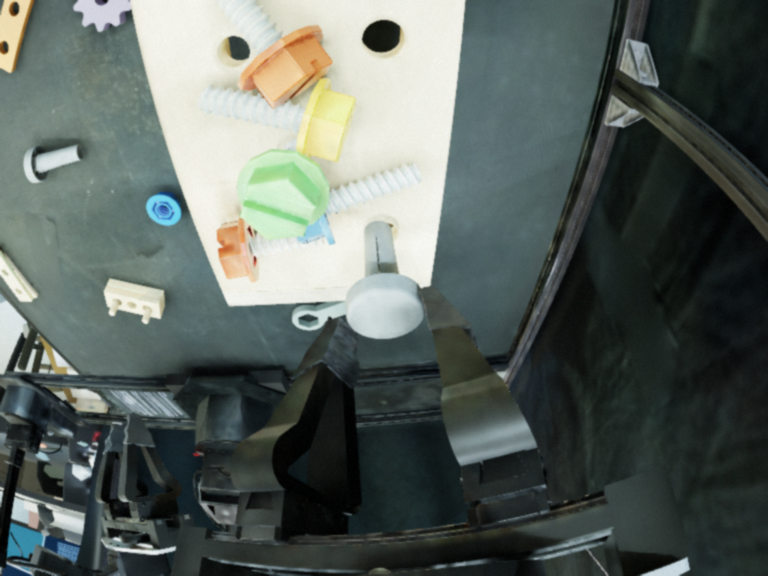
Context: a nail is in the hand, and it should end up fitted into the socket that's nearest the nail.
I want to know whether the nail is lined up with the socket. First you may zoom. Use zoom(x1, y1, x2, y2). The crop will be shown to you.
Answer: zoom(300, 180, 430, 310)
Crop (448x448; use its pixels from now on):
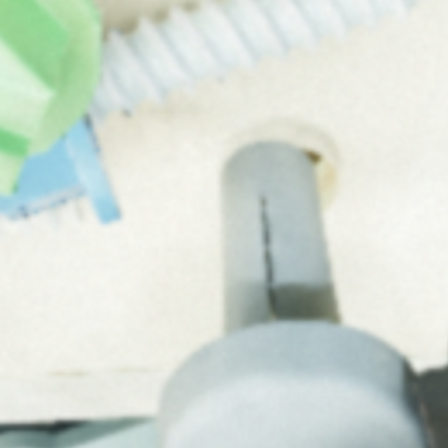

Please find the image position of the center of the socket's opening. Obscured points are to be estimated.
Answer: [287, 188]

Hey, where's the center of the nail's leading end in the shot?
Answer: [267, 176]

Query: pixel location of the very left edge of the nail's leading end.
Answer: [219, 181]

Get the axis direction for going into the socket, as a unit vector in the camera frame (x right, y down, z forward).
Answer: [-0.08, -0.75, 0.66]

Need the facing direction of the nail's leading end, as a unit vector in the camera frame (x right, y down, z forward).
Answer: [-0.07, -0.74, 0.67]

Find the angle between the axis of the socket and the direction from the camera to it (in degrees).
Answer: 41.1°

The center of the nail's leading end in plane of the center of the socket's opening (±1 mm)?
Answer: yes

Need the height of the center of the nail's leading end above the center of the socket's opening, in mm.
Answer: 0.7 mm

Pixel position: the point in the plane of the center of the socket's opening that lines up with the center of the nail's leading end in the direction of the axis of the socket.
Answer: [267, 173]

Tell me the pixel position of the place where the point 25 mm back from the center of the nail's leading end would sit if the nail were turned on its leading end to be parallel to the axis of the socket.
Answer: [280, 297]

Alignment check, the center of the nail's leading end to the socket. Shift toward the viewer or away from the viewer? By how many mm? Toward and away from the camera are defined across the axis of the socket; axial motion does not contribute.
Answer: away, 3.3 mm

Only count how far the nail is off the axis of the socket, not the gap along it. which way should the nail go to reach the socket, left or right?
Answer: right

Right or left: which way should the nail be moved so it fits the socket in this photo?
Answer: right
